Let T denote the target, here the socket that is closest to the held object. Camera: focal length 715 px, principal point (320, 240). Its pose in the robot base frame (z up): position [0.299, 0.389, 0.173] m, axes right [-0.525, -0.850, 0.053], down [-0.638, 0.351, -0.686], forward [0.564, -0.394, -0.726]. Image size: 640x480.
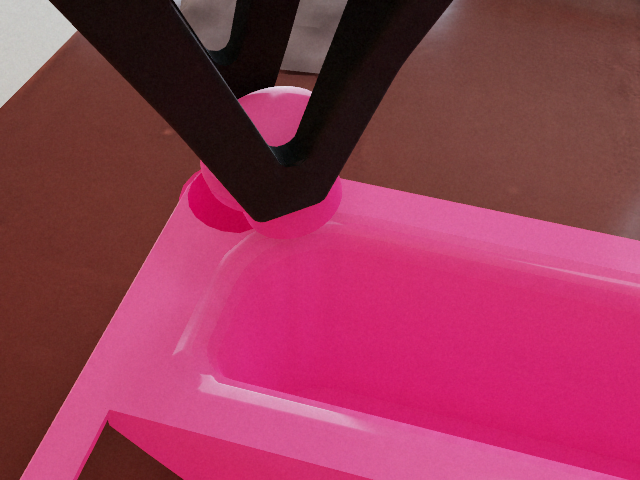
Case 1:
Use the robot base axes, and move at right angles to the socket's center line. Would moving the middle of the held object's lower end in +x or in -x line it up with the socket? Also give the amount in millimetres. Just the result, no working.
+x, 11 mm

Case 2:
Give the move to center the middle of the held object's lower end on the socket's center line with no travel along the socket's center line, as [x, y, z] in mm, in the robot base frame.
[10.7, 7.2, 0.0]

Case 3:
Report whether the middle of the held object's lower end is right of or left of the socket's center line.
Right

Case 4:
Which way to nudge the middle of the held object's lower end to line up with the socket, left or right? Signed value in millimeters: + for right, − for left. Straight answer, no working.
-11

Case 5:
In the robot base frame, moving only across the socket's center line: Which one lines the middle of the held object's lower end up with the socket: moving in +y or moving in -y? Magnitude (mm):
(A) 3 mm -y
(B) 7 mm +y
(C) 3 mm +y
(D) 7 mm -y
B

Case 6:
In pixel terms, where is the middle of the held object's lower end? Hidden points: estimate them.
(293, 197)

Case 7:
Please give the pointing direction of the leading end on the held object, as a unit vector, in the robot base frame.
[-0.04, -0.31, -0.95]

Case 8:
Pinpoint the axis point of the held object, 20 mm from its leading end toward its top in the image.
(266, 134)

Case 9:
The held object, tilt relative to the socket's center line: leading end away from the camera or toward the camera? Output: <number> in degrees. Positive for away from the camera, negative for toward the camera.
7

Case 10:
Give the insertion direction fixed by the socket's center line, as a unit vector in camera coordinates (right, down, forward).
[-0.05, 0.69, 0.73]

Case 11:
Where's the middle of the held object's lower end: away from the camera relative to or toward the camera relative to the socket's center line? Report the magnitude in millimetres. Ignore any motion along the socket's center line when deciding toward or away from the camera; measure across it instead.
Toward, 6 mm

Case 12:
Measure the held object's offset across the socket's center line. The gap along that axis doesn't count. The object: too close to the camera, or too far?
Too close

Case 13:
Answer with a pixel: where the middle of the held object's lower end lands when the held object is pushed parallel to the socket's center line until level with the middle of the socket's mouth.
(292, 213)

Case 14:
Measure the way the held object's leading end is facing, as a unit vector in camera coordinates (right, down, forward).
[0.23, 0.57, 0.79]

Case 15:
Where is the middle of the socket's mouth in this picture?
(241, 195)

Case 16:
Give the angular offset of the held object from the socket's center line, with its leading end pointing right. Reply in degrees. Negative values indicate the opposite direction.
17

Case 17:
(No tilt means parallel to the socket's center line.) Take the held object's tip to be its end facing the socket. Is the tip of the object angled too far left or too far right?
Too far right

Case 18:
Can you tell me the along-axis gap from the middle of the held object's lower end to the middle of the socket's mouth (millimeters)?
5 mm

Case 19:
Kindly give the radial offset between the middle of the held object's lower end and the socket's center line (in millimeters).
13 mm
